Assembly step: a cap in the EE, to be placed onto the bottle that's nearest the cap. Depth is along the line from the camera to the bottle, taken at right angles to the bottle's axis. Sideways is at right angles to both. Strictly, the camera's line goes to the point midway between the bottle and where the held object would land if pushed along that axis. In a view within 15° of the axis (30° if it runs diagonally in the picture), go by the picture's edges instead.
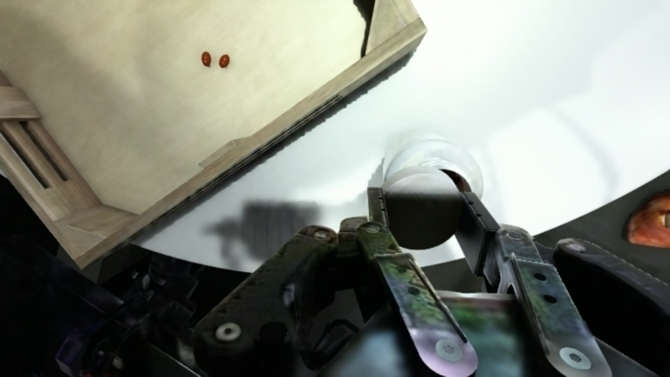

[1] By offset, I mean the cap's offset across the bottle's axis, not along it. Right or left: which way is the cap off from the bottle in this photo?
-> It's off to the left.

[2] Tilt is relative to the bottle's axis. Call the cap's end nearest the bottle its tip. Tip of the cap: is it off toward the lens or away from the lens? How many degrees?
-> Toward the lens, 11.2°

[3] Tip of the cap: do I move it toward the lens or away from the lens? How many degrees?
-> Away from the lens, 11.2°

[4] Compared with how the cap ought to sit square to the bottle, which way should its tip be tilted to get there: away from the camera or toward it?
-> Away from the camera
